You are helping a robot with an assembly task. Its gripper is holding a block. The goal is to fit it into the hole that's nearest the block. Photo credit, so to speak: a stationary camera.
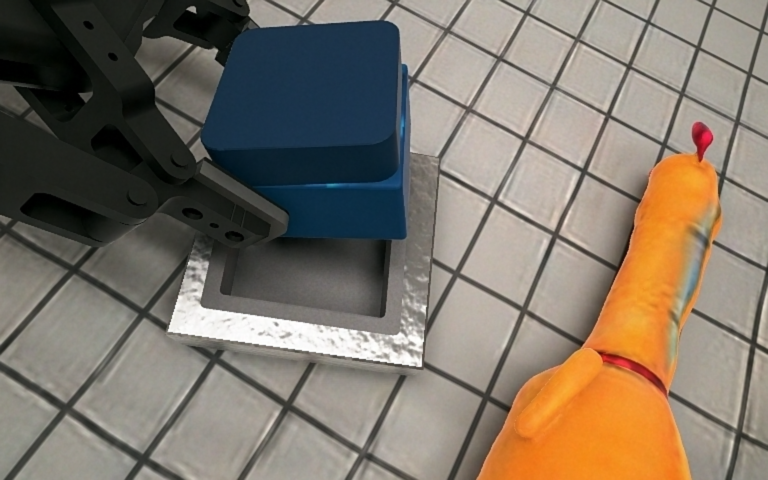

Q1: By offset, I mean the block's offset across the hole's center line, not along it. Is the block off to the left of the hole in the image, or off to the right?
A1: It's off to the right.

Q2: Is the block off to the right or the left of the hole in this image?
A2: The right

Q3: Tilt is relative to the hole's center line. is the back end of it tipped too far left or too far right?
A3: left

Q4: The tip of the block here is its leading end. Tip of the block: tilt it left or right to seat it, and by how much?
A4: Left by 12°

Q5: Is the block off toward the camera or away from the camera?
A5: away from the camera

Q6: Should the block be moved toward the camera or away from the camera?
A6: toward the camera

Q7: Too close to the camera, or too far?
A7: Too far.

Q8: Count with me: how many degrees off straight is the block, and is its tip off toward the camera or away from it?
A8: 12 degrees, toward the camera.

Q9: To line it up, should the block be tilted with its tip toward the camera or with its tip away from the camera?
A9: Tilt it 12° with its tip away from the camera.

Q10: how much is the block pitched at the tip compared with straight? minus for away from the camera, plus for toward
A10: +12°
